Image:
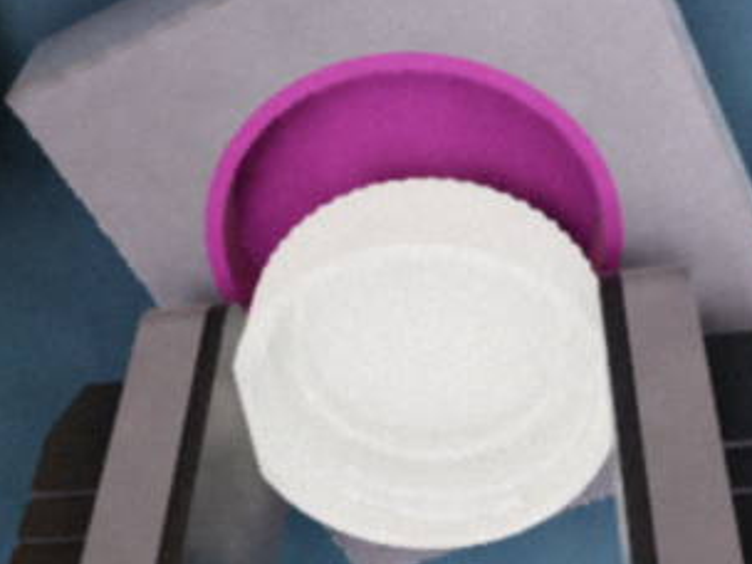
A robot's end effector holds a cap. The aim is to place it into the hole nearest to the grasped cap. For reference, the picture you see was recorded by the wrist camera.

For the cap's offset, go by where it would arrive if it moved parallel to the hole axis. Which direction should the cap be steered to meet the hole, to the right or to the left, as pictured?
It should be steered to the left.
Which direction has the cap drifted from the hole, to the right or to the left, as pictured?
It has drifted to the right.
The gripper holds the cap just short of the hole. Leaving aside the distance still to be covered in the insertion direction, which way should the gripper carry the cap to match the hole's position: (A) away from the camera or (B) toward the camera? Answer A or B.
B
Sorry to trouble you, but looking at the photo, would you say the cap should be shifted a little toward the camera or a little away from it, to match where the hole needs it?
toward
